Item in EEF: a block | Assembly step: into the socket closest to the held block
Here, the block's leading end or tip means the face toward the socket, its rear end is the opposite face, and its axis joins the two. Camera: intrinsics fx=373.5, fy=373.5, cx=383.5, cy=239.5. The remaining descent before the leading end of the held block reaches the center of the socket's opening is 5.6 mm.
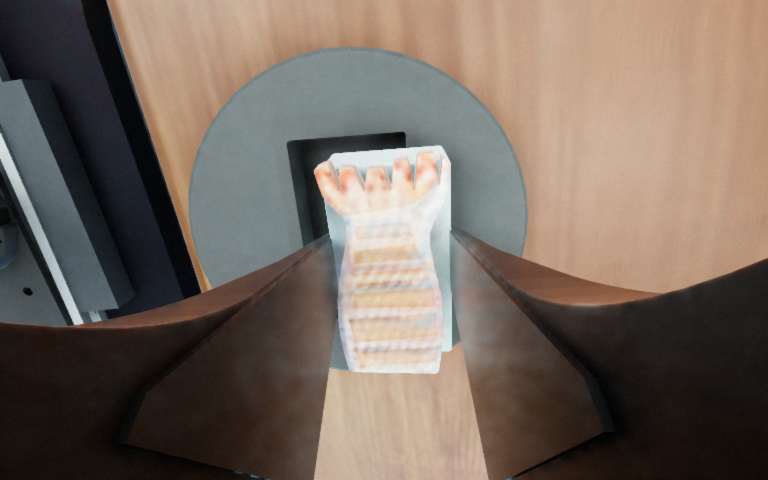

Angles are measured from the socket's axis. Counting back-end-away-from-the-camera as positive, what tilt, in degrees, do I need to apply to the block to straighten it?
-5 degrees

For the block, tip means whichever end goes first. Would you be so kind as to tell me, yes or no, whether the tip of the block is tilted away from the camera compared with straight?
No

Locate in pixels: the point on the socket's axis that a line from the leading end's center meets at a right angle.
[354, 240]

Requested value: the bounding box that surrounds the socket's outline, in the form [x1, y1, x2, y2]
[285, 131, 416, 320]

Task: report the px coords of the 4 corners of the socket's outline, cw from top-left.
[285, 140], [406, 131], [416, 315], [315, 320]

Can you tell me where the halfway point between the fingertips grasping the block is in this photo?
[388, 238]

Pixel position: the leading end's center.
[393, 241]

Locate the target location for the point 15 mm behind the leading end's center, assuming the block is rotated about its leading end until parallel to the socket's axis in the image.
[393, 257]

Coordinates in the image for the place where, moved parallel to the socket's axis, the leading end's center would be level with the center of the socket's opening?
[393, 236]

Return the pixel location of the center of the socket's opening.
[356, 234]

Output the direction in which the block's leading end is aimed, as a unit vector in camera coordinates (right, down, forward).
[0.04, -0.42, 0.91]
